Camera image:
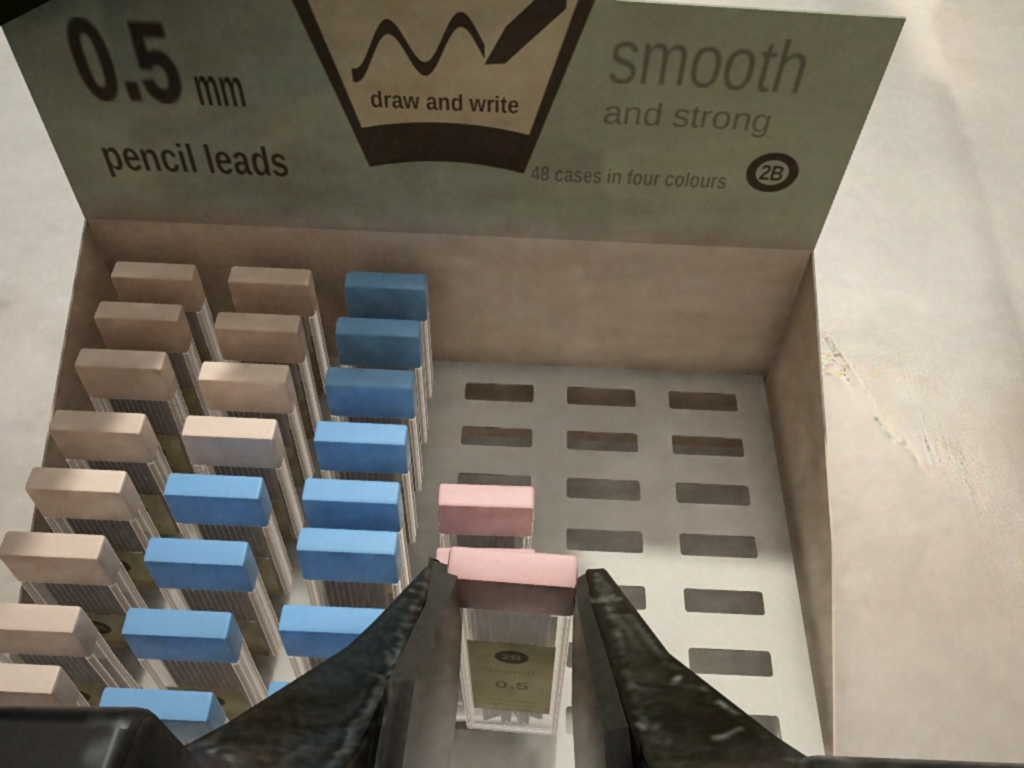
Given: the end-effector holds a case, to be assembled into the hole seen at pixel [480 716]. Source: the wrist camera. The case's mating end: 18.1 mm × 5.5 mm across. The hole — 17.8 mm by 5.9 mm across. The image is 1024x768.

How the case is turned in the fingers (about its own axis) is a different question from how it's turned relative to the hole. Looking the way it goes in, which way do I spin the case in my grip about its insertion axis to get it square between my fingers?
Counterclockwise
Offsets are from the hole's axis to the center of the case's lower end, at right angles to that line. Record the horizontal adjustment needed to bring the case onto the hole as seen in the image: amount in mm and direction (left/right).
6.5 mm left
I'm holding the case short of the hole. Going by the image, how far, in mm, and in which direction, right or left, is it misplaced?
6.5 mm, right
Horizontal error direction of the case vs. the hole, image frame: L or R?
R
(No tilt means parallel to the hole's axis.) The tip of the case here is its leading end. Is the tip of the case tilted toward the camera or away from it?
away
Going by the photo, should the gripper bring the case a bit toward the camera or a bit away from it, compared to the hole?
A bit away from the camera, 1.6 mm.
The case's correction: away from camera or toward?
Away from the camera.
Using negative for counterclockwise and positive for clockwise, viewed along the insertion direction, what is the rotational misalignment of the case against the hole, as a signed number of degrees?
+3°
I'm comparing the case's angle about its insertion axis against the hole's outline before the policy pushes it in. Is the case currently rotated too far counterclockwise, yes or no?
No.
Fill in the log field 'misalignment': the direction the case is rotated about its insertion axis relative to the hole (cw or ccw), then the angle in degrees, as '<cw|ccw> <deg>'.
cw 3
